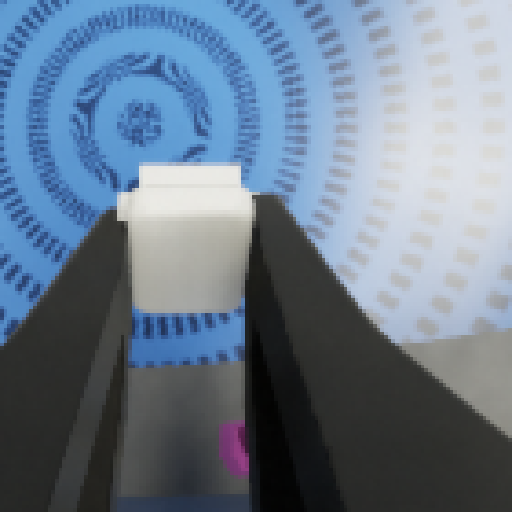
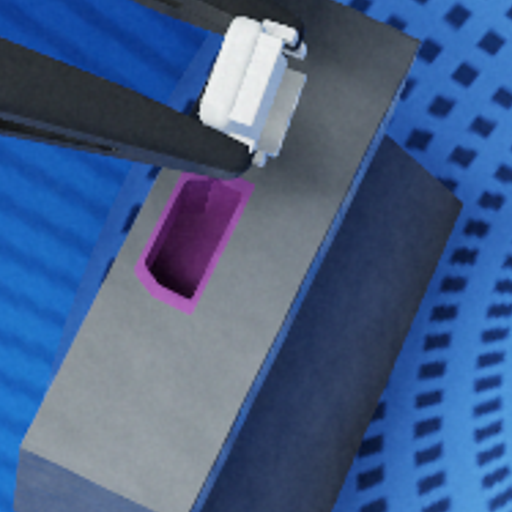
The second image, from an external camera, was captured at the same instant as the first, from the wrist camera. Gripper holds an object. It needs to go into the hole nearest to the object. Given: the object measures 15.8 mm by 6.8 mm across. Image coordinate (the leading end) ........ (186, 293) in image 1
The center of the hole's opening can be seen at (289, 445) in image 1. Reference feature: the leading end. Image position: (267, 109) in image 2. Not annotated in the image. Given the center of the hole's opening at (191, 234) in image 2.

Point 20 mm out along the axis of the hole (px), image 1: (266, 378)
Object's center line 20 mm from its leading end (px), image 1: (189, 206)
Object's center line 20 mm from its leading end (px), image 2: (245, 79)
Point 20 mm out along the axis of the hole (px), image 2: (203, 186)
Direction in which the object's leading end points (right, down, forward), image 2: [0.20, 0.12, 0.97]
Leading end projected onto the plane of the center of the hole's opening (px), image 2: (241, 200)
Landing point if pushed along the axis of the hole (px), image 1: (239, 426)

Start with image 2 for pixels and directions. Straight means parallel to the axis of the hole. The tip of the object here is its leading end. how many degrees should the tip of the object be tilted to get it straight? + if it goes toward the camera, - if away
+13°

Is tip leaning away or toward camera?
away

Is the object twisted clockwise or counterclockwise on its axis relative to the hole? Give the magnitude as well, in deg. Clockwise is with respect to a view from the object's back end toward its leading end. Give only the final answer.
Counterclockwise, 4 degrees

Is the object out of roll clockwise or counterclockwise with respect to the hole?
Counterclockwise

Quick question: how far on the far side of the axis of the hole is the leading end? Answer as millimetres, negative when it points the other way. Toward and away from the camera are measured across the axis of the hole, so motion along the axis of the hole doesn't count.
6.6

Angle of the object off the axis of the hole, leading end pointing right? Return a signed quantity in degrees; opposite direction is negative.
11

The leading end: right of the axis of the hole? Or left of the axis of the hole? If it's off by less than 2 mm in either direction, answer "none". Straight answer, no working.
Right

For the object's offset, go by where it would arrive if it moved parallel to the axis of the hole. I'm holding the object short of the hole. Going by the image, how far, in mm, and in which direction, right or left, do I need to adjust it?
5.3 mm, left
